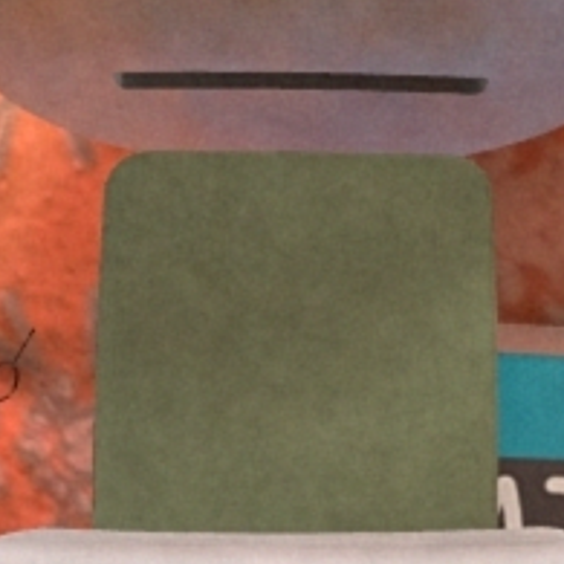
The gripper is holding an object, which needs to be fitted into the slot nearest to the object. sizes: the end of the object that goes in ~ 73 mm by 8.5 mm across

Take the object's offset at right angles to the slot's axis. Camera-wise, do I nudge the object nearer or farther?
farther

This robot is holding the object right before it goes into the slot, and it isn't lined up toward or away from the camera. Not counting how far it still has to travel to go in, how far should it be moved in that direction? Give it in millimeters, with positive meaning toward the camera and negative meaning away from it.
-2.8 mm

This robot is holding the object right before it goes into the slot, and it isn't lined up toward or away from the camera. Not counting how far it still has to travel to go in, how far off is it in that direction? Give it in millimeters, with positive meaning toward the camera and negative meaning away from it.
+2.8 mm
